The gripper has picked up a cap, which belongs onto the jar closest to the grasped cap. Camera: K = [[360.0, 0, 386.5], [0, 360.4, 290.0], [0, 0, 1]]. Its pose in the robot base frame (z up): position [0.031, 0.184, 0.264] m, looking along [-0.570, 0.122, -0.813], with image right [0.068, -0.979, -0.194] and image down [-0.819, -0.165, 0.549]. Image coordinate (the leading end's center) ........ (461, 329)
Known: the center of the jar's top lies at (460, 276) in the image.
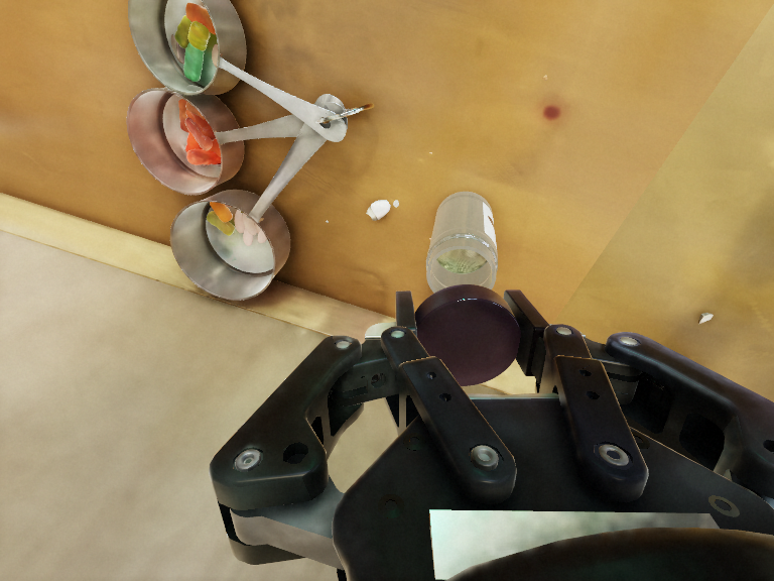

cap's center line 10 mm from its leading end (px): (465, 343)
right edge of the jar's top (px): (496, 277)
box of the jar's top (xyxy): [426, 245, 495, 304]
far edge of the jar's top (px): (459, 304)
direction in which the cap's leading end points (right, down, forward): [0.01, -0.48, 0.88]
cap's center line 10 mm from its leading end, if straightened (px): (460, 344)
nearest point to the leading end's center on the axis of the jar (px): (457, 339)
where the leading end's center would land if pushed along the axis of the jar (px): (463, 266)
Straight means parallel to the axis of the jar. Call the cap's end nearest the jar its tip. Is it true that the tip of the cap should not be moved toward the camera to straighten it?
No
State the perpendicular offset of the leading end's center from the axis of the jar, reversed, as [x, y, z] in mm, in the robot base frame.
[-6.4, 0.5, 0.0]
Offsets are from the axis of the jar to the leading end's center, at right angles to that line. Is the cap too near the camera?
Yes
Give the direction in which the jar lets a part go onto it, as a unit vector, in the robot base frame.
[0.00, 0.00, -1.00]
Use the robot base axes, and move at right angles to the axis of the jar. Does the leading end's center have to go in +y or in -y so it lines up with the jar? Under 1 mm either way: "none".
none
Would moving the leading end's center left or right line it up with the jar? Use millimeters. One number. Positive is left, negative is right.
+1.5
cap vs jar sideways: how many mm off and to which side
1.5 mm, right
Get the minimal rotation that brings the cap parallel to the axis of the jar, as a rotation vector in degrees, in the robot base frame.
[-10, -6, 0]
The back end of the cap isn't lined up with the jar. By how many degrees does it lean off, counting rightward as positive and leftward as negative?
+11°
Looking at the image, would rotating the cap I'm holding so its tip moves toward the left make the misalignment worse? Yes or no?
Yes
